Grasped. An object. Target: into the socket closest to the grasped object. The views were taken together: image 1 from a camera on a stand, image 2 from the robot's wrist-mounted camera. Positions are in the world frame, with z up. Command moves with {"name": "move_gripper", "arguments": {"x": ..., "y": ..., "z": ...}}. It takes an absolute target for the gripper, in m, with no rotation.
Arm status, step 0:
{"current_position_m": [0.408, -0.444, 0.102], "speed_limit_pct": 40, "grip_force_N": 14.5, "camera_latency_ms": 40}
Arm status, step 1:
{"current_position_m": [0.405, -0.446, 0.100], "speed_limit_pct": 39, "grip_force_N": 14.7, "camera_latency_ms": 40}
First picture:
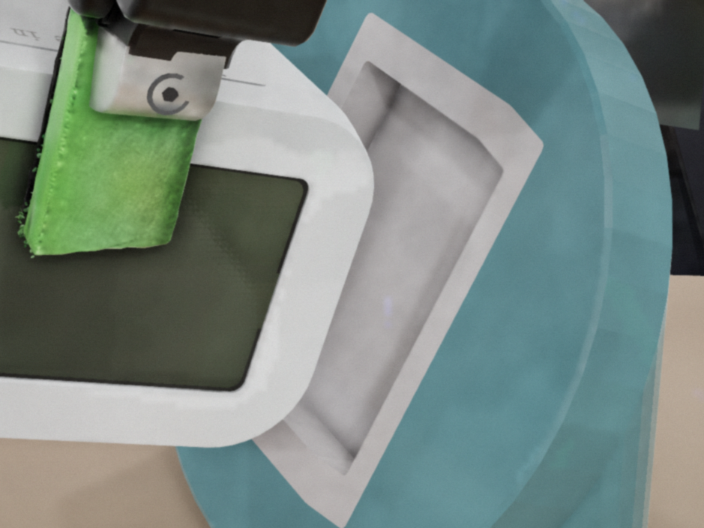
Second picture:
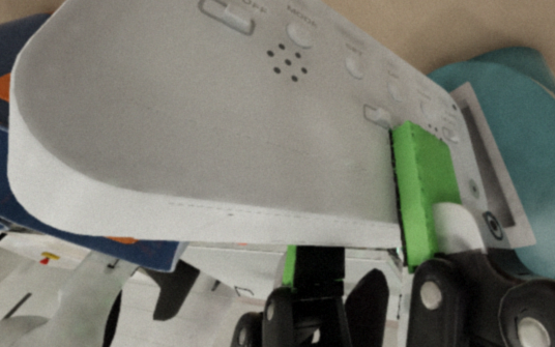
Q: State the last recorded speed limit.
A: 39%

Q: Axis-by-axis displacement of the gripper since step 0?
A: [-0.003, -0.002, -0.002]
